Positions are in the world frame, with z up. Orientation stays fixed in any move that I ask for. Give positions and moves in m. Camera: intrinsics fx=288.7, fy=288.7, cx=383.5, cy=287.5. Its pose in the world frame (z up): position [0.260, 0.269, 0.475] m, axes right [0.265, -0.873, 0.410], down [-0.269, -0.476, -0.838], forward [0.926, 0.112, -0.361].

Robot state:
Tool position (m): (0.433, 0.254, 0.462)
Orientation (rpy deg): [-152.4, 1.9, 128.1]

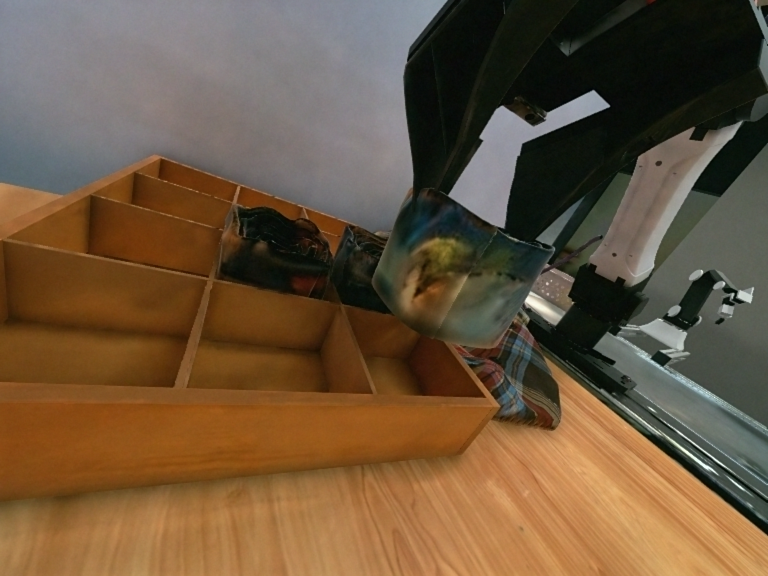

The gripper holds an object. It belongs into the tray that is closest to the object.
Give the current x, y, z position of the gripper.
(0.433, 0.254, 0.462)
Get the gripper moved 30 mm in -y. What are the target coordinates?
(0.433, 0.224, 0.462)
